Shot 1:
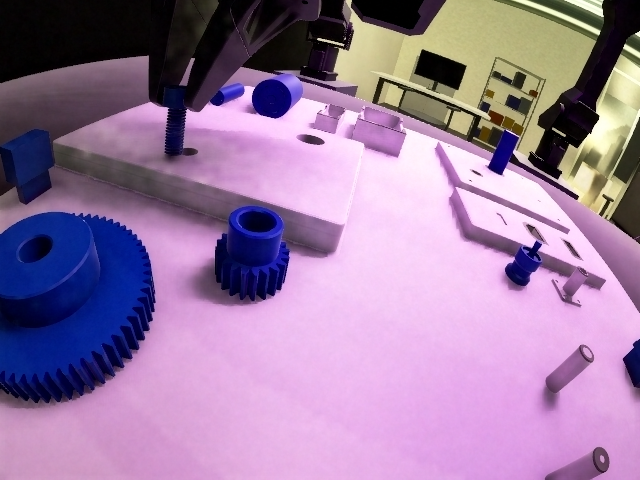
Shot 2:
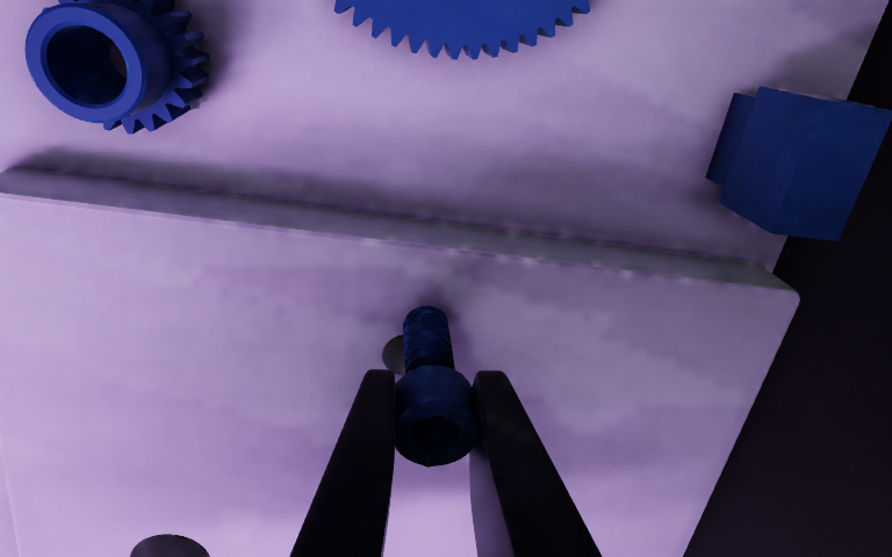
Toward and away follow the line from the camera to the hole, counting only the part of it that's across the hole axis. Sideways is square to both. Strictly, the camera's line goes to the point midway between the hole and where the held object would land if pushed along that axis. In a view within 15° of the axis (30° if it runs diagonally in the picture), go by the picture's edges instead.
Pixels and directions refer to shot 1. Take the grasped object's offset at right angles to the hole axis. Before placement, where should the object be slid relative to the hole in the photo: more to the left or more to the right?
It should be slid more to the right.
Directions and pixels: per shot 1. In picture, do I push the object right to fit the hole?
Yes
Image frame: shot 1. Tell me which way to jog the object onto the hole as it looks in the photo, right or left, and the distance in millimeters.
Right, 6 millimeters
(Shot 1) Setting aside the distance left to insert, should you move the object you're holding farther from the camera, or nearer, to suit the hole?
Farther
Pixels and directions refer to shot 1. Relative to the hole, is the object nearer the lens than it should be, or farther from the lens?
Nearer
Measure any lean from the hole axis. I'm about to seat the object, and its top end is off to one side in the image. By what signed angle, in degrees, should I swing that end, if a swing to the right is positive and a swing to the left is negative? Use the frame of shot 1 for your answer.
-2°
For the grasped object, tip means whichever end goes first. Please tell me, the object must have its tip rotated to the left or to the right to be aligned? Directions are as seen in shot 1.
To the right.
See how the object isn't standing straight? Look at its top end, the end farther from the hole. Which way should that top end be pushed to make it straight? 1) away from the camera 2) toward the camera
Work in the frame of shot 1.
2
